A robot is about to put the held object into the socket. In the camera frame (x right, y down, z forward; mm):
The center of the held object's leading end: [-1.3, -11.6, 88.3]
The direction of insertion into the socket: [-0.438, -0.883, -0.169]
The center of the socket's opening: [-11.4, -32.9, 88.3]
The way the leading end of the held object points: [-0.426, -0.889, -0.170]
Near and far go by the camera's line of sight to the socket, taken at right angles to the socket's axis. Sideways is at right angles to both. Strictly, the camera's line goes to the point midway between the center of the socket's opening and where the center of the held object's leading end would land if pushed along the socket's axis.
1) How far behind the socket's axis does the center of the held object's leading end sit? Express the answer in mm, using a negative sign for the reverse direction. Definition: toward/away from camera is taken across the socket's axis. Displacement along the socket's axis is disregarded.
-4.0
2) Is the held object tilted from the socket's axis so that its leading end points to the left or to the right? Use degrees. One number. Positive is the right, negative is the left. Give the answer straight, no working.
1
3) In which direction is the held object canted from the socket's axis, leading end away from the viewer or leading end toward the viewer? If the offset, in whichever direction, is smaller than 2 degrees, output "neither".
neither
